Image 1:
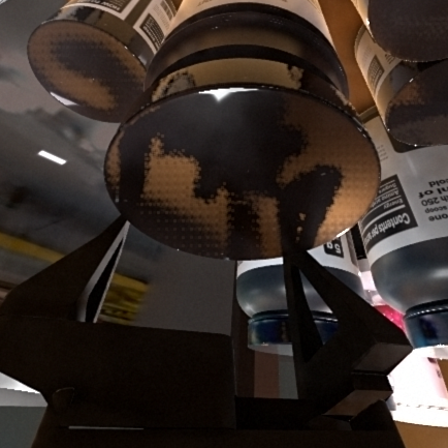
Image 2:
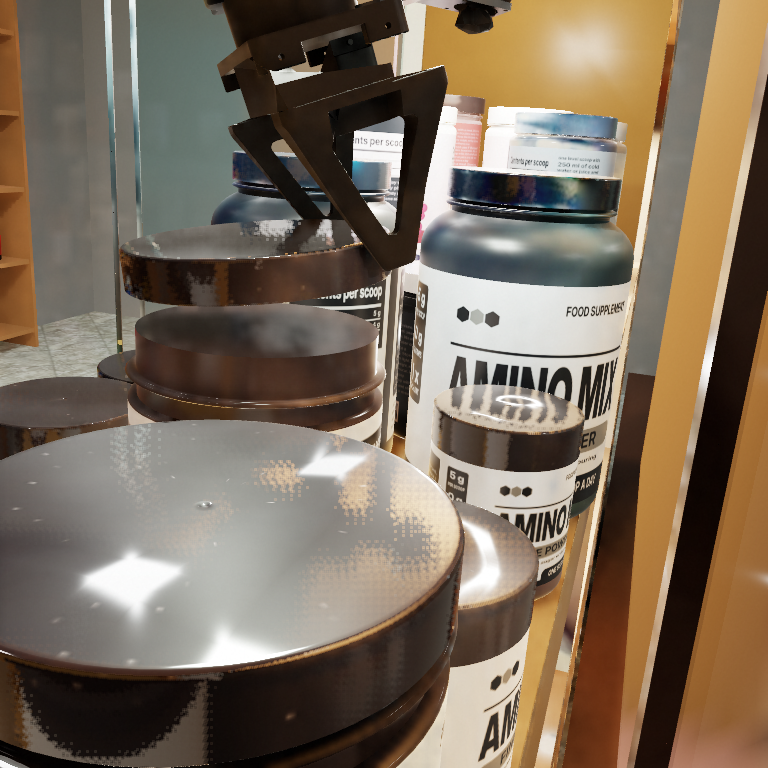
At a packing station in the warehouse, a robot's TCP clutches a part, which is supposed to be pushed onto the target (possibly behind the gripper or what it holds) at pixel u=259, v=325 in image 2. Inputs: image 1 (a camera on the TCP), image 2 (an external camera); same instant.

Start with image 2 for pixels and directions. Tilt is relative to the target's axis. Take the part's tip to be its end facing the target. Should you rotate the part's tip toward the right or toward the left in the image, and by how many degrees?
Toward the left, 6°
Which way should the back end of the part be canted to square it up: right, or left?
It should be canted right.
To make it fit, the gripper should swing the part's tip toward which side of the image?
Left
